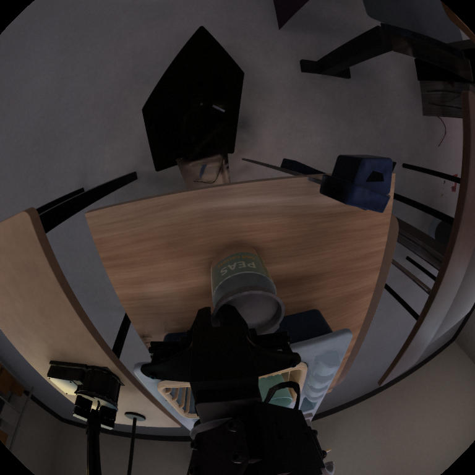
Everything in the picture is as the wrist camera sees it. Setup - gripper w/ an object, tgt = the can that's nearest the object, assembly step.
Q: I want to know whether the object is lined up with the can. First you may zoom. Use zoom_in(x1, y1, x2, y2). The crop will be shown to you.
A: zoom_in(180, 190, 310, 320)
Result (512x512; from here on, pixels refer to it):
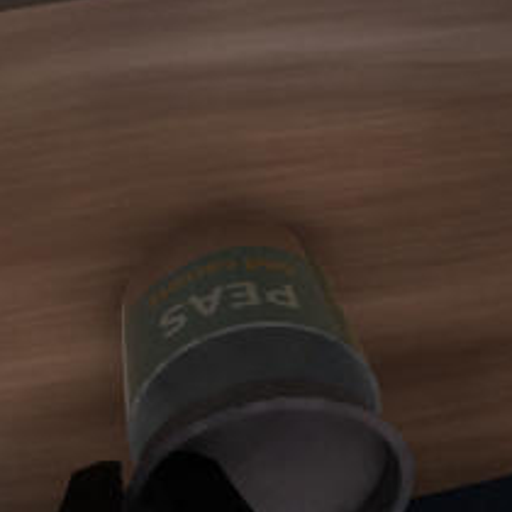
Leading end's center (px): (263, 473)
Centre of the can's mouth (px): (256, 429)
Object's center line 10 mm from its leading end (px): (271, 504)
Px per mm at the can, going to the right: 4.1
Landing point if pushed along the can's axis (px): (254, 435)
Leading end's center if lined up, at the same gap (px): (266, 467)
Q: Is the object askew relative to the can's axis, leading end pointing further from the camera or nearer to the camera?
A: Nearer
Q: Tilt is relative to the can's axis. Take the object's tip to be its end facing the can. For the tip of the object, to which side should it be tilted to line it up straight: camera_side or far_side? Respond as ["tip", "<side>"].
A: ["tip", "far_side"]
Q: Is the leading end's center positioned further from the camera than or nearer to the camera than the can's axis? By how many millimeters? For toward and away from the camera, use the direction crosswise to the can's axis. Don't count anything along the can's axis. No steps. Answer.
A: Further, 2 mm
